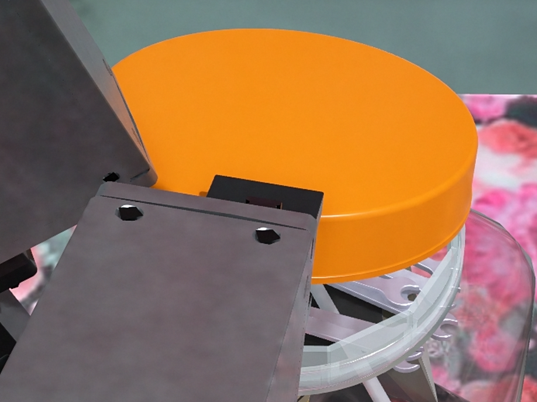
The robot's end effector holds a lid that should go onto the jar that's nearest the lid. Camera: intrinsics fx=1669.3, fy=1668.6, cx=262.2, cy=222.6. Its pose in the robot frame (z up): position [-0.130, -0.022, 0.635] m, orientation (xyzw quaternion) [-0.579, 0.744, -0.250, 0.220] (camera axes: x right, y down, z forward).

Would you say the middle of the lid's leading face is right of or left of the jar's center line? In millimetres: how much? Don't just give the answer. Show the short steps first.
Leading end at (278, 174), jar at (287, 211)
Gap along the axis ≈ 19.6 mm
Pushed straight on, it lands at (280, 216)
Its miss has a component of 6.5 px left
Scale that way ≈ 3.29 px/mm
Offset = 6.5 / 3.29 = 2.0 mm
=> left, 2.0 mm
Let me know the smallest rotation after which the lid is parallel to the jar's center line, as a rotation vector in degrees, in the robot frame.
[-11, -17, 0]
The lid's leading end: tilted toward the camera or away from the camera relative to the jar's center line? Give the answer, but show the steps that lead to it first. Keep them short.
Leading end at (278, 174)
20 mm back along its center line: (284, 115)
If it were straight, that would be at (276, 129)
The difference has a component of 16.5 px away from the camera
At about 2.58 px/mm, that's 16.5 / 2.58 = 6.4 mm
Its top leans asin(6.4 / 20) = 19° that way, so its leading end points toward the camera
=> toward
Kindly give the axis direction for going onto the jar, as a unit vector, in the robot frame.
[0.00, 0.00, -1.00]
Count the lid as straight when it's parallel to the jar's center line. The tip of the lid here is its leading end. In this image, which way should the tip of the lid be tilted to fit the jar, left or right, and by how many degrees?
Right, 7 degrees
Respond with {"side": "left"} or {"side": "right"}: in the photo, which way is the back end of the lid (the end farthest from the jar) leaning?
{"side": "right"}
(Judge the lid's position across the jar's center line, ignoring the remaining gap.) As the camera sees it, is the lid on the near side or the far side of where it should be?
the near side
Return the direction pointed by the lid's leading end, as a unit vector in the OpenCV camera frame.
[-0.08, 0.84, 0.53]
